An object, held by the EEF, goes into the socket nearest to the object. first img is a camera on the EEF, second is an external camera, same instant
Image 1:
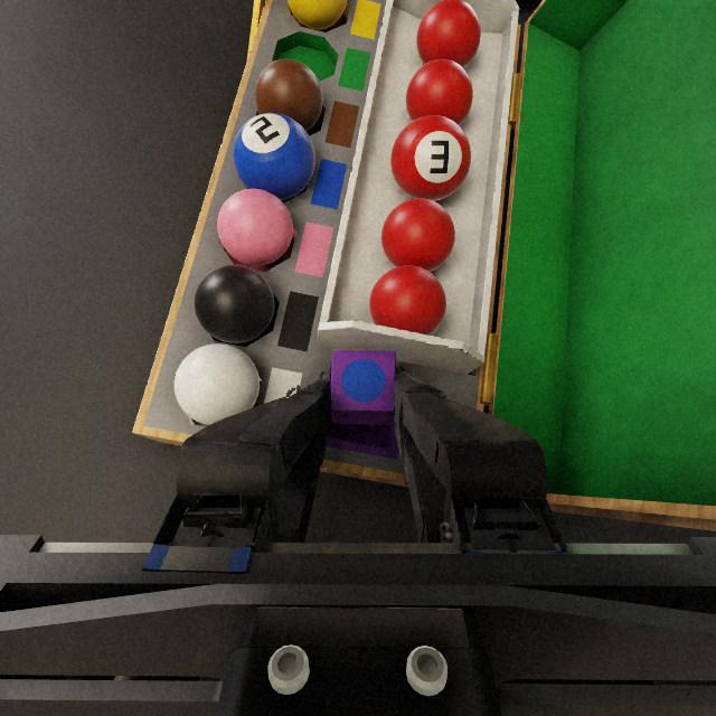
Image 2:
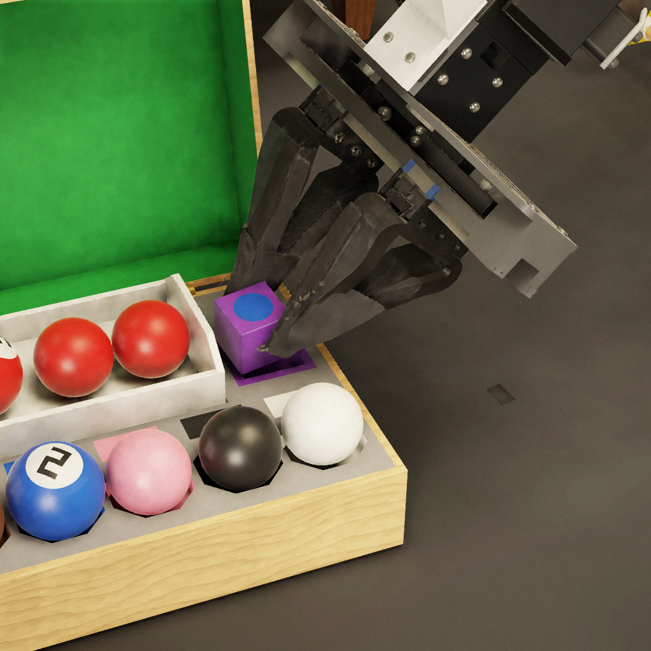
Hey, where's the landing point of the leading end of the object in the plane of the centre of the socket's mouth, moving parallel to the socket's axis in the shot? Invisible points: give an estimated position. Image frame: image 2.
(253, 357)
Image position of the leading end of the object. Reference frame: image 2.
(253, 347)
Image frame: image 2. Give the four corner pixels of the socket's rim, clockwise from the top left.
(222, 341), (282, 327), (305, 365), (244, 379)
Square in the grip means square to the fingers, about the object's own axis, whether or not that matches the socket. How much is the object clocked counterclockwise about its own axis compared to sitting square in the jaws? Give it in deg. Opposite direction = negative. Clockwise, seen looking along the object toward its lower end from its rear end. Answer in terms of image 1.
-2
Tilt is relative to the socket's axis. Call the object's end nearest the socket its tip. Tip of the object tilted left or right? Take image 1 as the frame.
Right
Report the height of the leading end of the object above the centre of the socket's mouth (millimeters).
4.8 mm
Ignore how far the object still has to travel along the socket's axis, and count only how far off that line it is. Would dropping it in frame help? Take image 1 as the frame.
Yes
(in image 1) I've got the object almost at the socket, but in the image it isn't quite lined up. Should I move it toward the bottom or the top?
bottom
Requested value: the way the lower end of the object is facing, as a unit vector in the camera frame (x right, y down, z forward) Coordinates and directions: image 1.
[0.02, 0.33, 0.94]
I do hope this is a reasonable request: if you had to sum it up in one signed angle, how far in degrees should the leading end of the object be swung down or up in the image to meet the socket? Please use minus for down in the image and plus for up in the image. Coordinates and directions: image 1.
+4°
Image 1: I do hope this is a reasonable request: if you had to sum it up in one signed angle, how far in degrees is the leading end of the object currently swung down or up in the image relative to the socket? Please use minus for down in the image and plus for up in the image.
-4°
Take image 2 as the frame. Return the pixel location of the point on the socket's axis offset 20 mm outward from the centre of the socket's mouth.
(263, 311)
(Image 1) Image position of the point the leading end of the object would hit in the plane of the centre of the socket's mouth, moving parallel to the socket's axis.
(362, 398)
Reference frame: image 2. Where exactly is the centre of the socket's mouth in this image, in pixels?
(263, 352)
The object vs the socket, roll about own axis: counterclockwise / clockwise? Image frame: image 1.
Counterclockwise
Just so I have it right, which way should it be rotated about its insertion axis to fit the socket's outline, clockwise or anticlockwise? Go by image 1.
Clockwise
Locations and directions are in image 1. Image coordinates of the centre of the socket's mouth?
(363, 410)
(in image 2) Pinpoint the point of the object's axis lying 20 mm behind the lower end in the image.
(253, 311)
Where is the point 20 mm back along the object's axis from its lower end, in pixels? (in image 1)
(363, 381)
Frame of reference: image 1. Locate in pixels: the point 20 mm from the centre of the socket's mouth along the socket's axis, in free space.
(370, 401)
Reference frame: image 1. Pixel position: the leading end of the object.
(363, 396)
